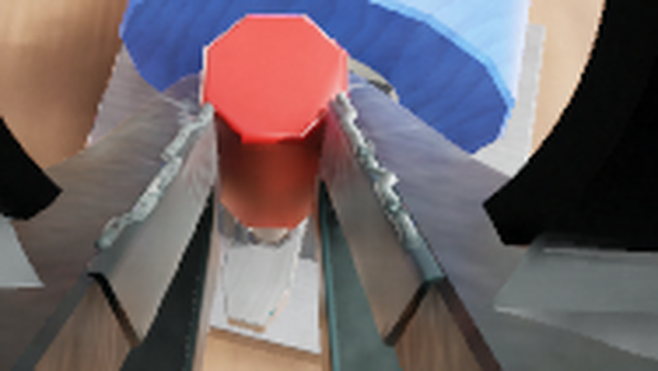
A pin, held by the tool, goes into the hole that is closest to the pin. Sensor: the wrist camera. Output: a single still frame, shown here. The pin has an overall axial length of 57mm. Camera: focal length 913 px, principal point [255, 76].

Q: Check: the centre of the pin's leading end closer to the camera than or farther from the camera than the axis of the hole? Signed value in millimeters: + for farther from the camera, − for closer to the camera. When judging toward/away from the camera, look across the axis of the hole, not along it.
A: -2.7

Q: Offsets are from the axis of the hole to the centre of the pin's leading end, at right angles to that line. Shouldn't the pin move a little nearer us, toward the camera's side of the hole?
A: No
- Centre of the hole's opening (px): [270, 220]
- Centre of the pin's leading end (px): [269, 235]
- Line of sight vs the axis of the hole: 17°
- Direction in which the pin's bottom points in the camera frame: [0.00, 0.45, 0.89]
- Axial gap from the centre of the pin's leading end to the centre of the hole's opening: 0.7 mm
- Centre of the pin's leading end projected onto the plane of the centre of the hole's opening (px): [269, 236]
